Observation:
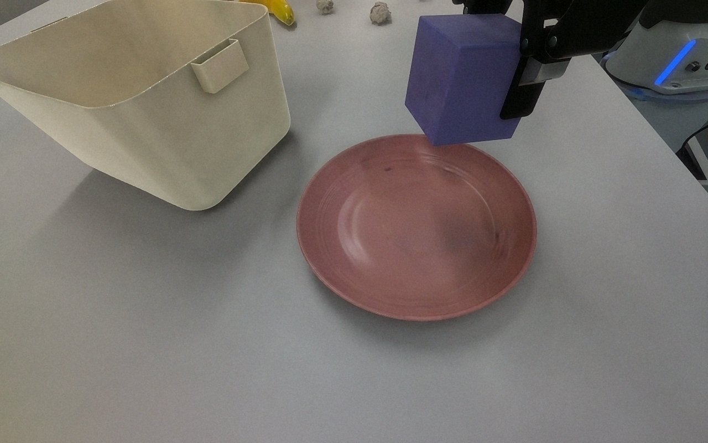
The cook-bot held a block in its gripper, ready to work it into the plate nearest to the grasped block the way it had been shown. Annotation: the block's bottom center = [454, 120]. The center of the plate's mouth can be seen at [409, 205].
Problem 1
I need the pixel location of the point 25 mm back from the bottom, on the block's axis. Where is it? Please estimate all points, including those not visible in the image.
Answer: [464, 86]
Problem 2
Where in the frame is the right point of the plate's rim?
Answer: [533, 220]
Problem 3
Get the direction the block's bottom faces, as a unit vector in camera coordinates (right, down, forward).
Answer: [-0.02, 0.67, 0.74]
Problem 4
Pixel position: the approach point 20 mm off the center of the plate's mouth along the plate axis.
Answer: [410, 189]
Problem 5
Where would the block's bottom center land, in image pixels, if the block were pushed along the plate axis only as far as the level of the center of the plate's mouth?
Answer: [442, 179]
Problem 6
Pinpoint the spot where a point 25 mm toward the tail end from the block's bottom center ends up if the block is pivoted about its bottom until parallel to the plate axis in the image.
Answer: [460, 88]
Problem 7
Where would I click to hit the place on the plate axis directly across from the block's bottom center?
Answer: [414, 148]
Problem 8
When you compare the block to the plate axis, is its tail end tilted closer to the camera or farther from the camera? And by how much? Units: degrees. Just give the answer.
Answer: 7° farther
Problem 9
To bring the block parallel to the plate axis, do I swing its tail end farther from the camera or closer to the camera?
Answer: closer
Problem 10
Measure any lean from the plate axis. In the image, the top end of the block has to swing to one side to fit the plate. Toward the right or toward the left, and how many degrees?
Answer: Toward the left, 5°
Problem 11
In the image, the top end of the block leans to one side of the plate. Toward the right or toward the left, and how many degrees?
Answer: Toward the right, 5°
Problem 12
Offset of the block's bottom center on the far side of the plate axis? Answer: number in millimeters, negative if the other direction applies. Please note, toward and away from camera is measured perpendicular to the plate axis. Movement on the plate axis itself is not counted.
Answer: 34.3
